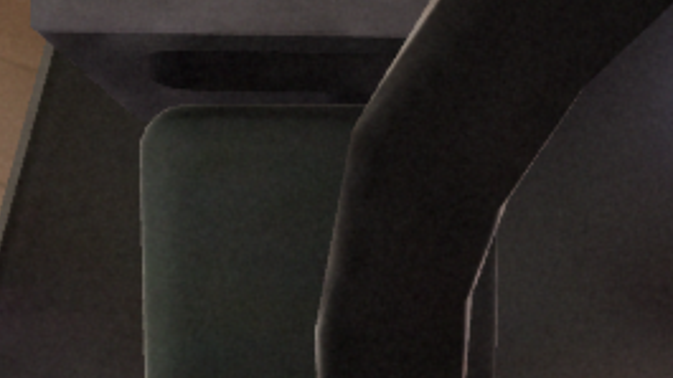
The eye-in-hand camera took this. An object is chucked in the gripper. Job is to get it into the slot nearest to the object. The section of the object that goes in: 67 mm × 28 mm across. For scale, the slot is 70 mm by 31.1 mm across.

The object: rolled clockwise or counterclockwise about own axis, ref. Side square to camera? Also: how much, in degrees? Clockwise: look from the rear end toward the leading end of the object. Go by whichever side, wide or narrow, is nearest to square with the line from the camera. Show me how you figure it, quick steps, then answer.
Across its leading end, its midline runs from (167, 109) to (470, 110)
Square to the camera, that would run from (168, 109) to (471, 109)
So it's rolled about 1° clockwise
Answer: Clockwise, 1°
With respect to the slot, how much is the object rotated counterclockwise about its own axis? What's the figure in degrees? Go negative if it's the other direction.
1
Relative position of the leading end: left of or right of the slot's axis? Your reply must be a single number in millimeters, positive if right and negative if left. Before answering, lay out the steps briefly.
Leading end at (320, 109), slot at (325, 74)
Gap along the axis ≈ 7.3 mm
Pushed straight in, it lands at (320, 71)
Its miss has a component of 4.8 px left
Scale that way ≈ 5.14 px/mm
Offset = 4.8 / 5.14 = 0.9 mm
Answer: -0.9
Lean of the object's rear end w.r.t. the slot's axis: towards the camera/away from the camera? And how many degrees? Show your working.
If it were straight, the object would be seen about 79° from end-on
It's seen about 80° from end-on
Its rear end leans 80 - 79 = 1° away from the camera, so its leading end points towards the camera
Answer: Away, 1°
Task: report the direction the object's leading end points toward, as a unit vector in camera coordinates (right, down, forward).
[0.00, -1.00, -0.08]
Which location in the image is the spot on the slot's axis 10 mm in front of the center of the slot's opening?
(324, 126)
